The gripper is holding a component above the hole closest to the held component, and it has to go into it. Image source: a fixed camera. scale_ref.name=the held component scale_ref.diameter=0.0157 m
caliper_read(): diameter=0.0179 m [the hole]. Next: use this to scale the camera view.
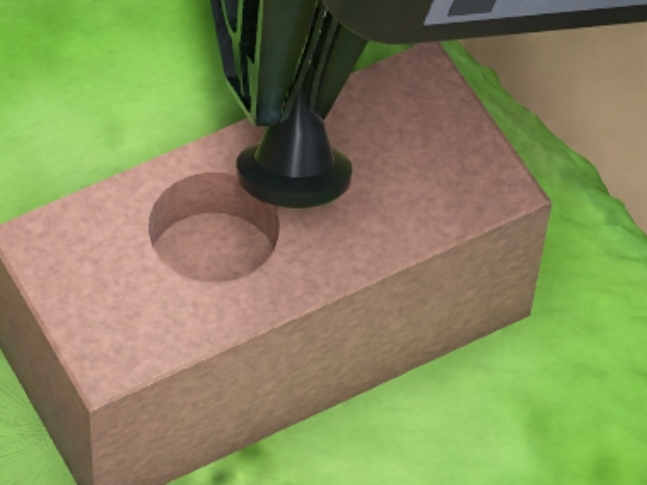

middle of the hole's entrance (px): (213, 226)
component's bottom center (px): (293, 182)
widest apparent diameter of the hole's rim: 132 px
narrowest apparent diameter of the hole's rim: 110 px
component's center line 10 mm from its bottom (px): (297, 117)
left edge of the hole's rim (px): (148, 224)
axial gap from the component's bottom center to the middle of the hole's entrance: 0.7 cm
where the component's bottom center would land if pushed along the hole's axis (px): (291, 209)
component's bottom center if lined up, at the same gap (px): (214, 199)
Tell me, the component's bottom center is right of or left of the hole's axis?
right
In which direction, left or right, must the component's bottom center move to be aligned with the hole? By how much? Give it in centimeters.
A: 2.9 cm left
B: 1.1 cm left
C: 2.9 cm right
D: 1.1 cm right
B
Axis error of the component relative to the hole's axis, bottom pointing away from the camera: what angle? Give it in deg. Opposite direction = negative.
-28
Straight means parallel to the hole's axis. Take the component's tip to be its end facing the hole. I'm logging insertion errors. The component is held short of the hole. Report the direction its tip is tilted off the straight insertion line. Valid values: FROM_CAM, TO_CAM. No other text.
TO_CAM
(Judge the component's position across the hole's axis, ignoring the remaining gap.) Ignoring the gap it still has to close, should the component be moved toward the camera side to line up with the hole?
Yes
